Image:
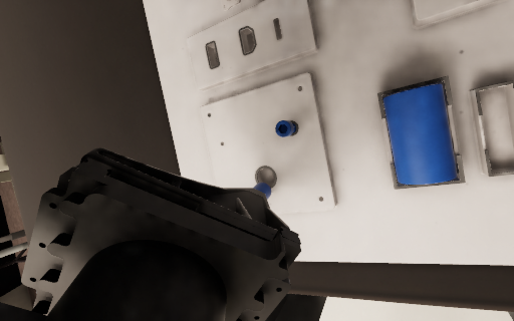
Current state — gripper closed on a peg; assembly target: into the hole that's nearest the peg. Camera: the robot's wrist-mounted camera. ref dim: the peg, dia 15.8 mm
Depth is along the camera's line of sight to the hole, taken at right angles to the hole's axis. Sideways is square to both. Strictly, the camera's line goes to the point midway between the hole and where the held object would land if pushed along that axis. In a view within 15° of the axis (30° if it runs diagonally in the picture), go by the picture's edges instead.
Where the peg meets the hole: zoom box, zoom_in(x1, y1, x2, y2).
zoom_in(200, 140, 310, 250)
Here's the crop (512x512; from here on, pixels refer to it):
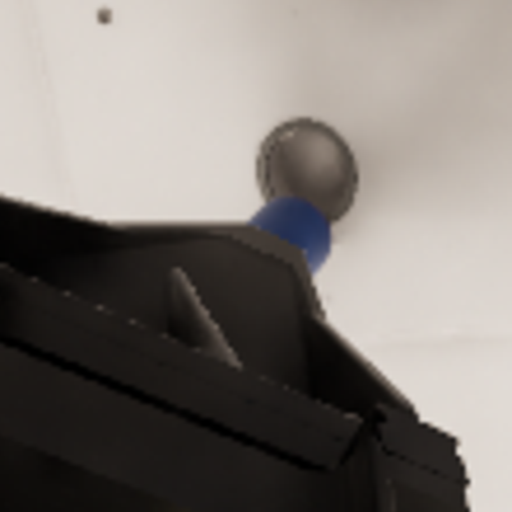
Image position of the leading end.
(292, 236)
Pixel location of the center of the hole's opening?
(305, 174)
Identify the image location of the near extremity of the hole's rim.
(342, 154)
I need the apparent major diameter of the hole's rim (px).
91
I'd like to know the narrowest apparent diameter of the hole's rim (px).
79
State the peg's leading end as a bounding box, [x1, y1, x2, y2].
[252, 195, 332, 276]
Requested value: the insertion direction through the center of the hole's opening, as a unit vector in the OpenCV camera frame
[0.43, -0.14, 0.89]
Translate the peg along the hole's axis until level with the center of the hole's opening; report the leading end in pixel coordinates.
(305, 228)
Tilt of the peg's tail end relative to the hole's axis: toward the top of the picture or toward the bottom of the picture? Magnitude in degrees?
Unclear from this view: somewhere between 3 degrees down and 32 degrees down. A closer look or another angle would help.
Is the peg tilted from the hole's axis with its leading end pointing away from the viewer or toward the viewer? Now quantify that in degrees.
Hard to tell from this view: probably between 16 degrees toward and 14 degrees away. I'd look again from closer, or from another side.
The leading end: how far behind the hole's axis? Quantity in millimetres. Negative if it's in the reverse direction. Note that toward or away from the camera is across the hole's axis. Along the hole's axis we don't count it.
5.6
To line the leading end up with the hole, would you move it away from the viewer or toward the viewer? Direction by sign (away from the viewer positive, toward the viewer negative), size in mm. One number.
-5.6
